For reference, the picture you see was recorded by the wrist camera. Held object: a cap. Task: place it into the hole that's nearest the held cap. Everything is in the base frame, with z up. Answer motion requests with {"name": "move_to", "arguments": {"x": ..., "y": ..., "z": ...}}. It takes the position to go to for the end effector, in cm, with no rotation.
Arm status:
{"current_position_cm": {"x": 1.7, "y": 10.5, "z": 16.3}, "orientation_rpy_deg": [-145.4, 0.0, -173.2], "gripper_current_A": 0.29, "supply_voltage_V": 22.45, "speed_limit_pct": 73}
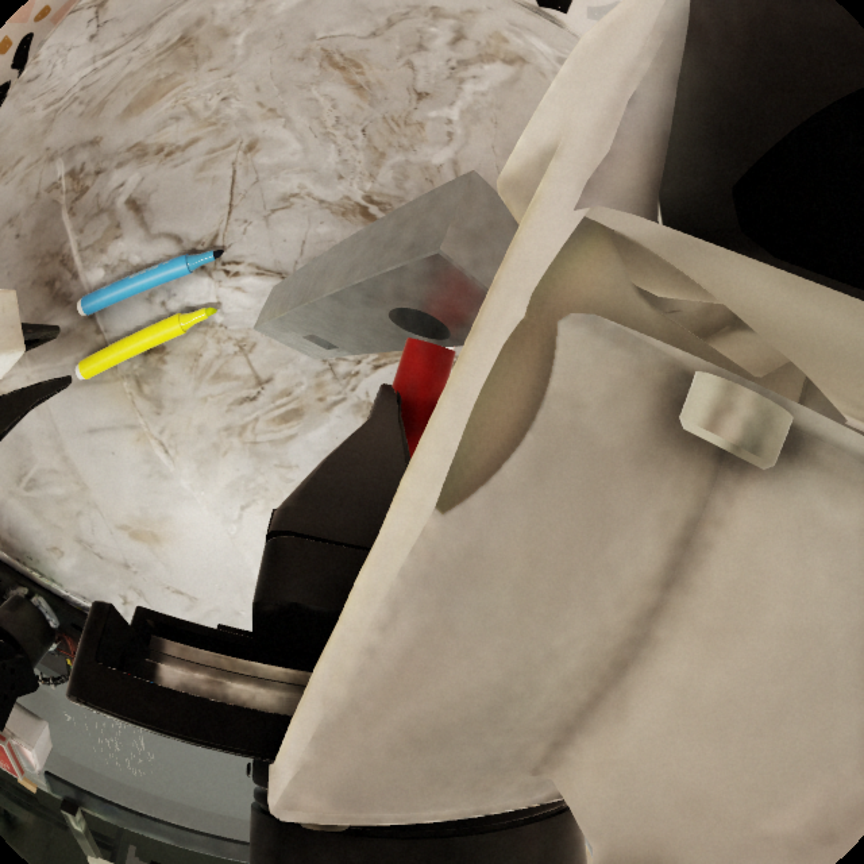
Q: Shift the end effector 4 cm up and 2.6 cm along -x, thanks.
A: {"name": "move_to", "arguments": {"x": -0.9, "y": 10.5, "z": 20.3}}
